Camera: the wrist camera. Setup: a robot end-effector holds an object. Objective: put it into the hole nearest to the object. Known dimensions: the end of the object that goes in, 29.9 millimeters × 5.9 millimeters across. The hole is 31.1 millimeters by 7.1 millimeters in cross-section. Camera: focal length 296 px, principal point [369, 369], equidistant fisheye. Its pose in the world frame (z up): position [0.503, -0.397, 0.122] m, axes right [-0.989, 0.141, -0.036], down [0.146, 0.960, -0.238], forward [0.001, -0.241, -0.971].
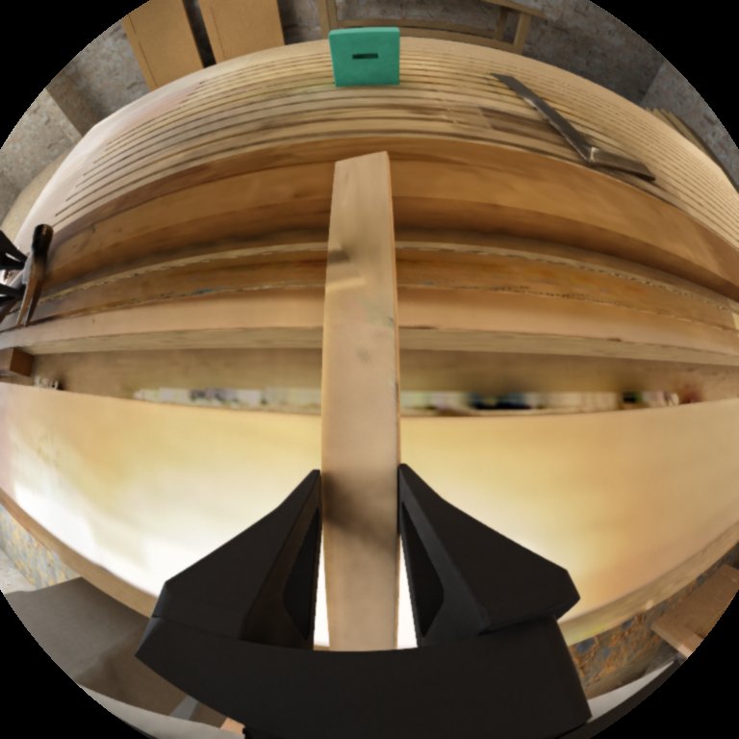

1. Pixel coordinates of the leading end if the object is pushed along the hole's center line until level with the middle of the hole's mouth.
[367, 49]

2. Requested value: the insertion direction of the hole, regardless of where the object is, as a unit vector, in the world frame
[-0.15, -0.99, 0.00]

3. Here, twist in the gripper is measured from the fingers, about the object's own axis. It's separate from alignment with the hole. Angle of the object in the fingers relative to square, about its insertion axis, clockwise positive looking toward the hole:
-19°

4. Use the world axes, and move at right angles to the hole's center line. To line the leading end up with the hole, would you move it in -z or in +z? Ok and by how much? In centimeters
-z, 0.94 cm

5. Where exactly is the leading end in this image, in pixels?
[361, 158]

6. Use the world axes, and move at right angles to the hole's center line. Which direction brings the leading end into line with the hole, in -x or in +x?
+x

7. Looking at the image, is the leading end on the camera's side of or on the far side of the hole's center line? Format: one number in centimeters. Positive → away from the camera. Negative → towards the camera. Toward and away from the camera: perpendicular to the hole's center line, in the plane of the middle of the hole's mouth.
-0.96

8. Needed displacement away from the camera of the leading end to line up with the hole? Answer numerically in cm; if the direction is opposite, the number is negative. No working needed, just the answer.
0.96

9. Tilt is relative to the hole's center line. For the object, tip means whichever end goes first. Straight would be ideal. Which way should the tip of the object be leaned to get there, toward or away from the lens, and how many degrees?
Away from the lens, 3°

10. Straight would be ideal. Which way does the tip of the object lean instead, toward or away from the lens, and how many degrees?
Toward the lens, 3°

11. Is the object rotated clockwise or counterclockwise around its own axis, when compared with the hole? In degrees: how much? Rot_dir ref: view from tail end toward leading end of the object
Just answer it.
Counterclockwise, 14°

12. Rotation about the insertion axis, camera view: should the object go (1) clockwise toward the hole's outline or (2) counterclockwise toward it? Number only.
1

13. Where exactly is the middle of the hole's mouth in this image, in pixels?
[365, 56]

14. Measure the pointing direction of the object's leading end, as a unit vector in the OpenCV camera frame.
[-0.01, -0.98, 0.19]

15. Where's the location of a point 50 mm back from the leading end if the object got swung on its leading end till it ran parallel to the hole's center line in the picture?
[359, 219]
